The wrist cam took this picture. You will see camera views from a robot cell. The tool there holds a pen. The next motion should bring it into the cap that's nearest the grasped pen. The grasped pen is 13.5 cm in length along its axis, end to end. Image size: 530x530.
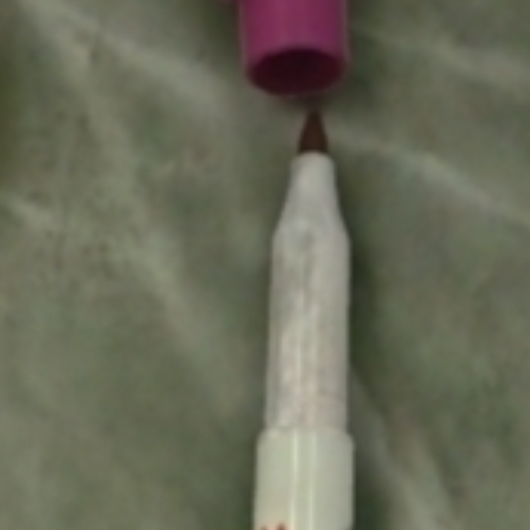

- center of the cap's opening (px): (296, 71)
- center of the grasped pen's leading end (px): (314, 112)
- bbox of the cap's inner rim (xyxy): [251, 48, 340, 94]
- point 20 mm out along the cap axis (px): (308, 270)
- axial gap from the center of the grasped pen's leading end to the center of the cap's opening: 3.4 mm
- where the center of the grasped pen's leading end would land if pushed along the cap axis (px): (312, 78)
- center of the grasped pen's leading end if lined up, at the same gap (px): (298, 105)
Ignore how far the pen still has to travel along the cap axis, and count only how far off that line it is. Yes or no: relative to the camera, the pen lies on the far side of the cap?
Yes
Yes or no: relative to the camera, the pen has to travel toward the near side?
Yes
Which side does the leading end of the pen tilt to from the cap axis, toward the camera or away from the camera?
away
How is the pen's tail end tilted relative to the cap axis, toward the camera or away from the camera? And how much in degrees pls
7 degrees toward
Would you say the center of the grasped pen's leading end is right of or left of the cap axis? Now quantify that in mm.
1.6 mm right
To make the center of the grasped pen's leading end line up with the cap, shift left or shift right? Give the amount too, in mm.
1.6 mm left
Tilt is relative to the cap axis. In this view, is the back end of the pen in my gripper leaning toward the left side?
Yes
